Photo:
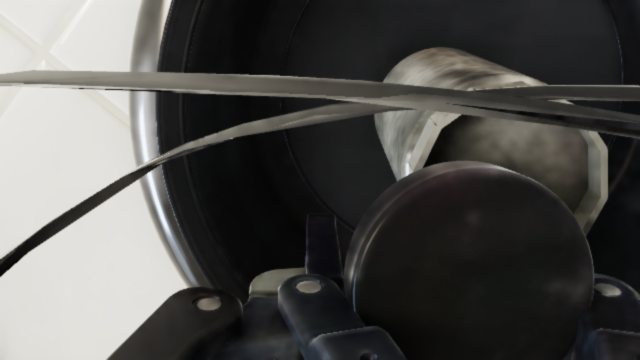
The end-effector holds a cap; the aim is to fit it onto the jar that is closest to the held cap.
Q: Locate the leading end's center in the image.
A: [457, 274]
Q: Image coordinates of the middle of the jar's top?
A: [511, 184]
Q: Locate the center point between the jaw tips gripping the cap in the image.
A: [414, 248]
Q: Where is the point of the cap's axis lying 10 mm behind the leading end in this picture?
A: [474, 291]
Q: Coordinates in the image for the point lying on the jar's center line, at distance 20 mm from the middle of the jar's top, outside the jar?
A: [543, 218]
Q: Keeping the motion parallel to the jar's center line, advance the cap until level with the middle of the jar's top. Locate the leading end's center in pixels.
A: [451, 261]
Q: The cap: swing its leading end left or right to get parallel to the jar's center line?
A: right
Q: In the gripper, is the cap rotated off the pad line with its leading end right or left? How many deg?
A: left, 3°
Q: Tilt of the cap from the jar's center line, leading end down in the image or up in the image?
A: down
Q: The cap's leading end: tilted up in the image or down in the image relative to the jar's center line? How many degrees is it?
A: down, 7°
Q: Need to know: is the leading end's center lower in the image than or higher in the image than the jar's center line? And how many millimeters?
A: lower, 16.3 mm
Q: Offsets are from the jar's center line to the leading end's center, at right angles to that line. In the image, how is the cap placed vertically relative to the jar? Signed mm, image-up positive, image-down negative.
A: -16.3 mm
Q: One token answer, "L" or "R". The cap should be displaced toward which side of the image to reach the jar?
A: R
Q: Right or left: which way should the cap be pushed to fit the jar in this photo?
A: It should be pushed to the right.
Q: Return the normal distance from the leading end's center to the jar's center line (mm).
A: 19.5 mm
